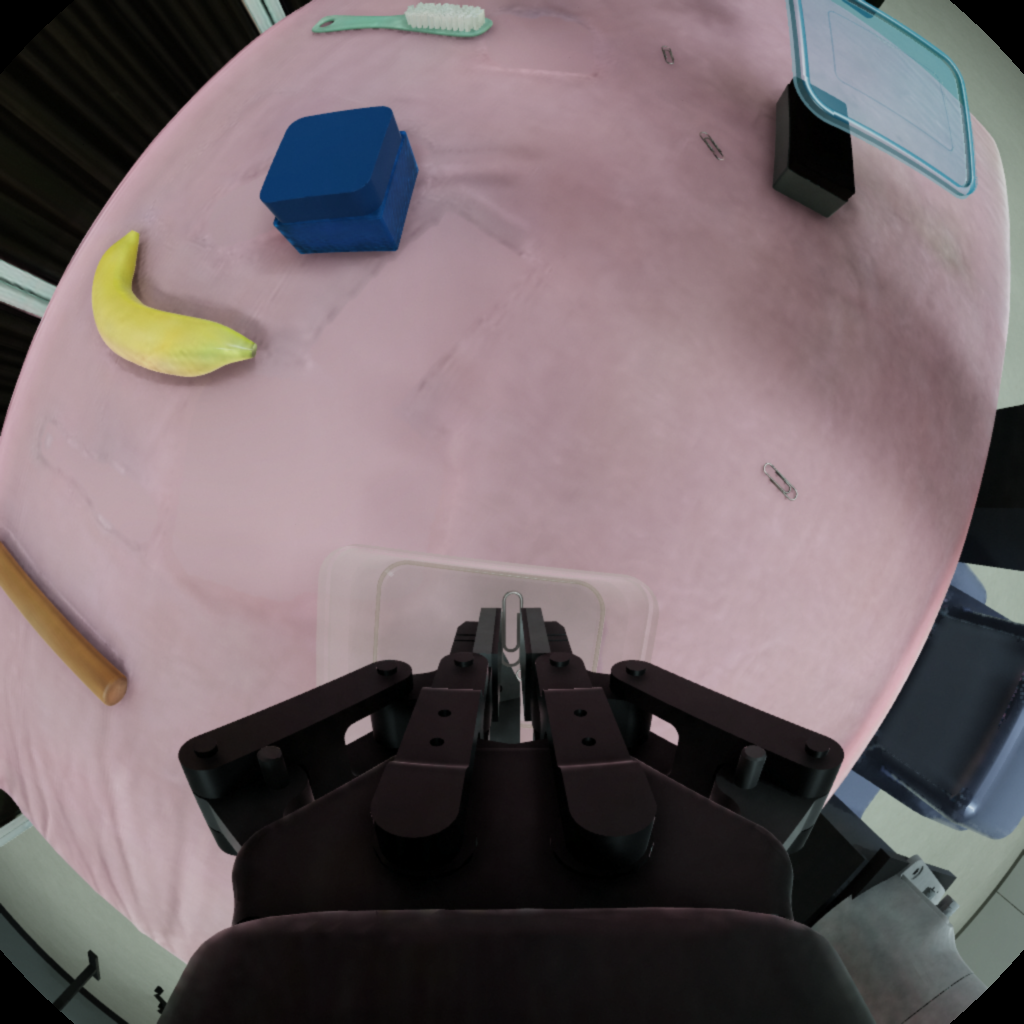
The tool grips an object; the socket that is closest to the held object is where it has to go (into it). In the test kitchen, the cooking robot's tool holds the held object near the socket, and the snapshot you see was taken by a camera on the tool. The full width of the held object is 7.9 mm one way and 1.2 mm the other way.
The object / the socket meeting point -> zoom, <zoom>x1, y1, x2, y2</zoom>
<zoom>420, 560, 600, 740</zoom>
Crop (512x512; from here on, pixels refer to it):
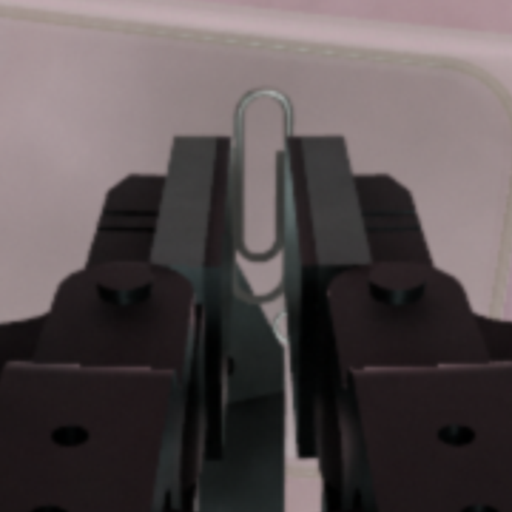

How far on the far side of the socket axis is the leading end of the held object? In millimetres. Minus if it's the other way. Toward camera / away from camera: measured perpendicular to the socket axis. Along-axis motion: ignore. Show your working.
Leading end at (259, 303), socket at (179, 365)
Gap along the axis ≈ 8.4 mm
Pushed straight in, it lands at (258, 365)
Its miss has a component of 0.0 px further from the camera
Scale that way ≈ 3.04 px/mm
Offset = 0.0 / 3.04 = 0.0 mm
Answer: 0.0

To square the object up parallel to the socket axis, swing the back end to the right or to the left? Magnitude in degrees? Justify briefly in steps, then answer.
Leading end at (259, 303)
20 mm back along its center line: (260, 155)
If it were straight, that would be at (260, 148)
The difference has a component of 1.3 px to the left
At about 8.37 px/mm, that's 1.3 / 8.37 = 0.2 mm
Its back end leans asin(0.2 / 20) = 1° that way, so its leading end points to the right
Answer: right, 1°

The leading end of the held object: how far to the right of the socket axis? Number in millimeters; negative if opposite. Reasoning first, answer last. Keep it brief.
Leading end at (259, 303), socket at (179, 365)
Gap along the axis ≈ 8.4 mm
Pushed straight in, it lands at (258, 365)
Its miss has a component of 79.8 px to the right
Scale that way ≈ 8.0 px/mm
Offset = 79.8 / 8.0 = 10.0 mm
Answer: 10.0

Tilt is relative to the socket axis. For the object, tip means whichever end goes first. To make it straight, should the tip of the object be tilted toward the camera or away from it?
The tip should be tilted 7° toward the camera.

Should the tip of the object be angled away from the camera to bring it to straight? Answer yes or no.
no

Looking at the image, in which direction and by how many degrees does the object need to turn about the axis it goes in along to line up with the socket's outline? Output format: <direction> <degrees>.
clockwise 8

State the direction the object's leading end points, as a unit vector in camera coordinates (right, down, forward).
[0.00, 0.99, 0.15]

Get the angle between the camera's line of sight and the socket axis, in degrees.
67°

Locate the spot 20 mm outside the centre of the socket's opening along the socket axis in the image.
(178, 214)

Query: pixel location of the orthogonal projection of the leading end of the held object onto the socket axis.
(178, 303)
